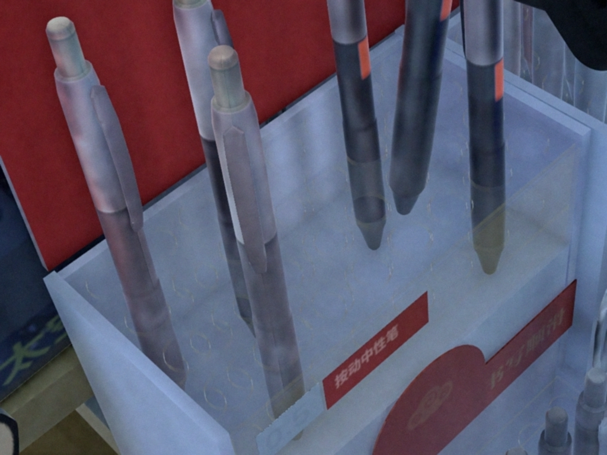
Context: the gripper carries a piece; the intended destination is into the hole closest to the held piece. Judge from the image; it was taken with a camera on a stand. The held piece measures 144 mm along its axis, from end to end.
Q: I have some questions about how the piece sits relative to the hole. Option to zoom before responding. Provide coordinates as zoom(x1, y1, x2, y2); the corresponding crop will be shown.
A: zoom(320, 100, 490, 270)
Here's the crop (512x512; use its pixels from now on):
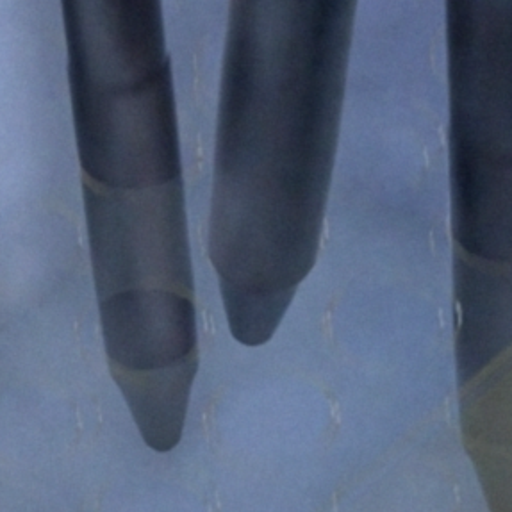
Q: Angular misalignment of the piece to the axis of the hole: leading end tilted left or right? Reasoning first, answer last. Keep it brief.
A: Leading end at (251, 336)
30 mm back along its center line: (277, 126)
If it were straight, that would be at (242, 108)
The difference has a component of 34.3 px right
At about 11.63 px/mm, that's 34.3 / 11.63 = 2.9 mm
Its back end leans asin(2.9 / 30) = 6° that way, so its leading end points left
Final answer: Left
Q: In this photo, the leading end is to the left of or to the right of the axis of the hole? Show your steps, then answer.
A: Leading end at (251, 336), hole at (271, 414)
Gap along the axis ≈ 9.1 mm
Pushed straight in, it lands at (253, 399)
Its miss has a component of 17.5 px left
Scale that way ≈ 10.56 px/mm
Offset = 17.5 / 10.56 = 1.7 mm
Final answer: Left
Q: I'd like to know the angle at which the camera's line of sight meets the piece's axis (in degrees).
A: 37 deg
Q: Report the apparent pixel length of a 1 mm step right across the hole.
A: 10.6
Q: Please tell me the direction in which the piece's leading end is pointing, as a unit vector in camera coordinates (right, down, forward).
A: [0.00, 0.59, 0.81]
